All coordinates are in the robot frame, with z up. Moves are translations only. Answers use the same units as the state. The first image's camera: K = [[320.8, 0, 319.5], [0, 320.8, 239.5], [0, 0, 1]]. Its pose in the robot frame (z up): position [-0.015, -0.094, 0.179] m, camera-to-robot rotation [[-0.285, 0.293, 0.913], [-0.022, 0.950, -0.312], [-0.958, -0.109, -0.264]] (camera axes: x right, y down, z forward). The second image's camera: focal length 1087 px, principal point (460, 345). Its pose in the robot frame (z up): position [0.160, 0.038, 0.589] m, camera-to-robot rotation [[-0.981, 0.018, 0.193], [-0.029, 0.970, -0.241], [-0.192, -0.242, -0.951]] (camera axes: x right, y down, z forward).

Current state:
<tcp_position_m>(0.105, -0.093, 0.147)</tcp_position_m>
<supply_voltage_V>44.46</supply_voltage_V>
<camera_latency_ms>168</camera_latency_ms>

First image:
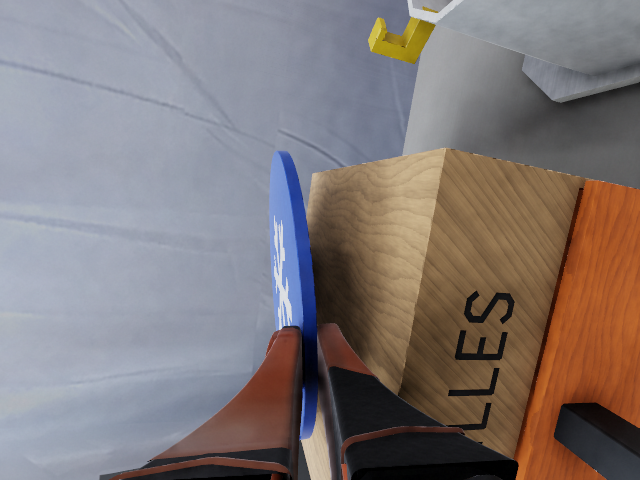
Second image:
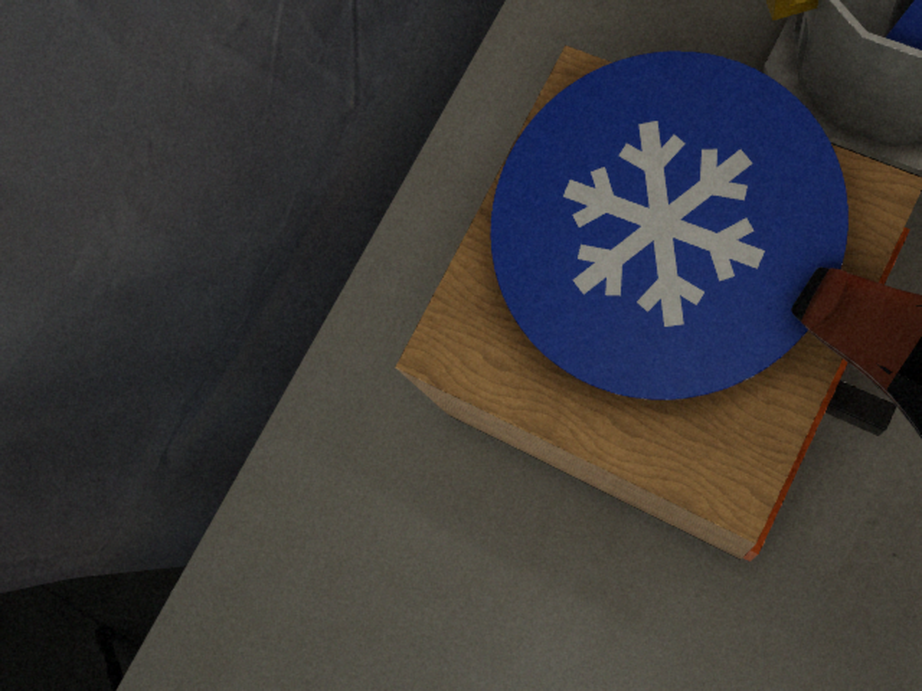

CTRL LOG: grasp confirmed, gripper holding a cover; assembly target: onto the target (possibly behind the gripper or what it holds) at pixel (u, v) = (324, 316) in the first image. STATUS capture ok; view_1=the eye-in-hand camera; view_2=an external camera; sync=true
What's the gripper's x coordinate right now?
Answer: 0.105 m
